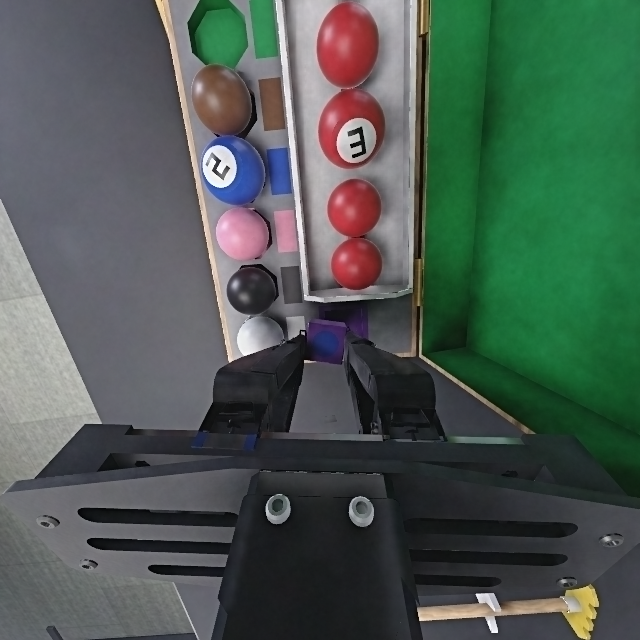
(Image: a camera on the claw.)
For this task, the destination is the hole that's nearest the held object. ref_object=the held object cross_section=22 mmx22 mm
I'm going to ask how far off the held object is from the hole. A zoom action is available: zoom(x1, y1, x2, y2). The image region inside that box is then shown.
zoom(260, 280, 380, 400)
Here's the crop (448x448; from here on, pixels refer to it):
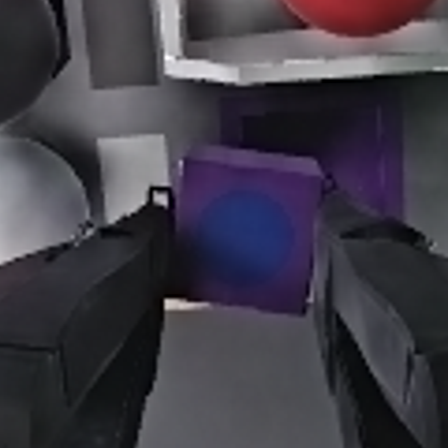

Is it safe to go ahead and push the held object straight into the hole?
Not yet. Tilt the held object's rear end 10° to the far side, pivoting on its leading end. Turn it 11° counterclockwise, as seen from its rear end. Shift the held object 12.3 mm right and 2.5 mm to the near side. Then slide it straight in.

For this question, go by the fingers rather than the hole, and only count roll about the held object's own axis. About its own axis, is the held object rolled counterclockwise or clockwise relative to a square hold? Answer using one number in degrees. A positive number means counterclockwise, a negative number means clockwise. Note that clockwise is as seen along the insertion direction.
-7
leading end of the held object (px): (245, 213)
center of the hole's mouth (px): (313, 178)
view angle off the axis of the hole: 18°
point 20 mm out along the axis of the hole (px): (319, 217)
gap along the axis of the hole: 9.2 mm
